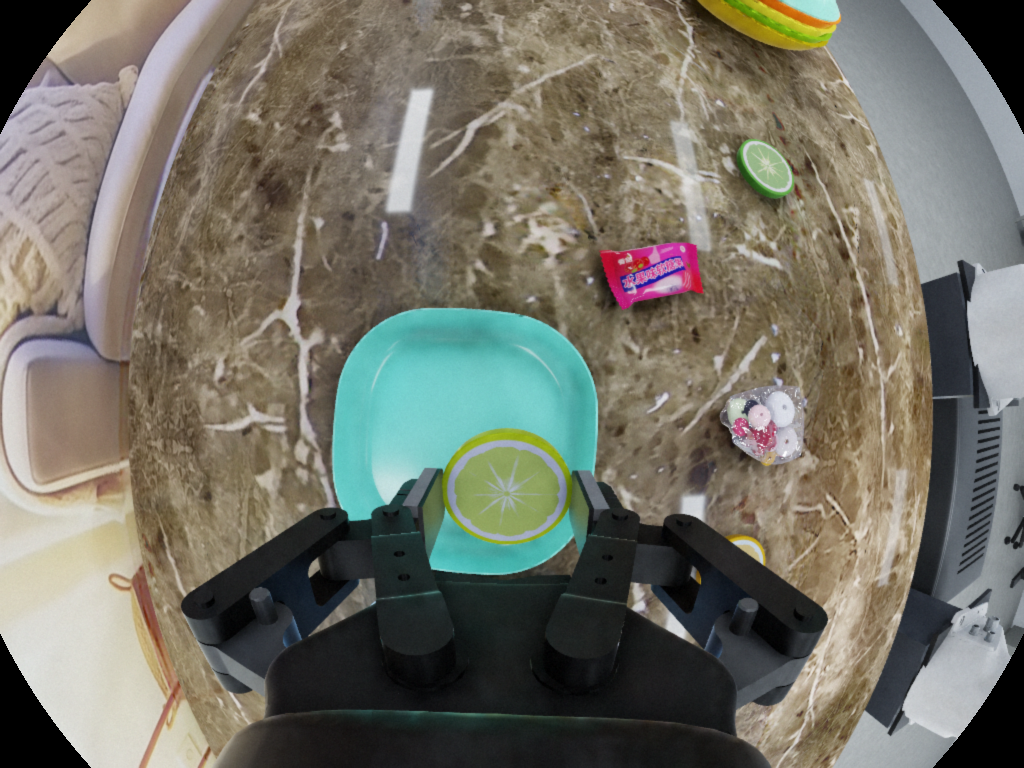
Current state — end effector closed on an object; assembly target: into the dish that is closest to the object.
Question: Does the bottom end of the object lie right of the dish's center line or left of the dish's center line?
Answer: right
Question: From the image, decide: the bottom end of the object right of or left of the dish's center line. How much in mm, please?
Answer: 23.4 mm right
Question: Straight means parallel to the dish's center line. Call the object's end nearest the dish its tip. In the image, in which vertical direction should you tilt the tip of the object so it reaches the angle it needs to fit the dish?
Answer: Down
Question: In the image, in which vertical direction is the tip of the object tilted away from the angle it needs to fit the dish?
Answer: Up
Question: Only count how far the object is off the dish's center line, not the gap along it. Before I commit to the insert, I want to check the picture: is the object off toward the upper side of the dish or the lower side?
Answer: It's off toward the lower side in the picture.
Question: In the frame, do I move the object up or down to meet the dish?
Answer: up
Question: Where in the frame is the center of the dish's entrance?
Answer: [458, 445]
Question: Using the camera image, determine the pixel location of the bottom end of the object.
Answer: [507, 483]
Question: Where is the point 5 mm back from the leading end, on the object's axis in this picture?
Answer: [507, 489]
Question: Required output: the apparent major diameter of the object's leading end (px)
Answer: 122
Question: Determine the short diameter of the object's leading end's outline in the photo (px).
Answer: 105
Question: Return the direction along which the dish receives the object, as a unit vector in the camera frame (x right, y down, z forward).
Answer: [0.00, 0.06, 1.00]
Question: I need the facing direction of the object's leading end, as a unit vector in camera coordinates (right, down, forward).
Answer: [0.01, -0.27, 0.96]
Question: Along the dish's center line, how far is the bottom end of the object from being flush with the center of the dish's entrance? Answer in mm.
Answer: Unclear from nearly end-on: about 17 to 37 mm. A look from the side would settle it.
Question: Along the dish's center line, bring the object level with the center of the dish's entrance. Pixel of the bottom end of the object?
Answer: [507, 472]
